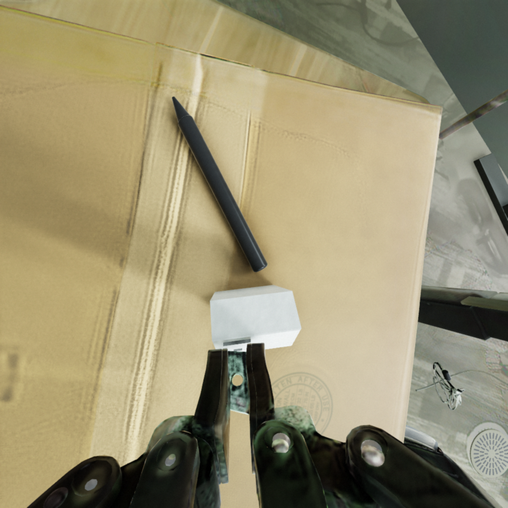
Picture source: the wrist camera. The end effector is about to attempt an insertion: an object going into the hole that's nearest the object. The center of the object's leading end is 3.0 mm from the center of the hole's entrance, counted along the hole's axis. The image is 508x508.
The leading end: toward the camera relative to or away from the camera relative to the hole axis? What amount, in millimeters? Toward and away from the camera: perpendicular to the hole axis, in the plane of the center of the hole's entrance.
Away, 2 mm

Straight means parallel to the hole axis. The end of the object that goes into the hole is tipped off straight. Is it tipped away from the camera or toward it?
away

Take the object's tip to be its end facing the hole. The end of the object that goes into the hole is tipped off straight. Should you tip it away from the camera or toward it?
toward

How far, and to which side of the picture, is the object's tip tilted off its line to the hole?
4° to the right

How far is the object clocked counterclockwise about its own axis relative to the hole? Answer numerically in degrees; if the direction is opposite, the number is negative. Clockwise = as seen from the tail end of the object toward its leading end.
1

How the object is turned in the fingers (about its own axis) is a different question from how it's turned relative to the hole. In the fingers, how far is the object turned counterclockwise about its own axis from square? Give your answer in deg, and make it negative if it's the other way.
-1

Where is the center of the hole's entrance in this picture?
[236, 342]

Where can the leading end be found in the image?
[236, 350]

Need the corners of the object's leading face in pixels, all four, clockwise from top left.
[225, 350], [247, 348], [247, 350], [226, 352]

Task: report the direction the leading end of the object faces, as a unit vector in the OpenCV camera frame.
[-0.08, -0.78, 0.62]

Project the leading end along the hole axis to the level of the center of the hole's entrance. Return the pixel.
[235, 343]
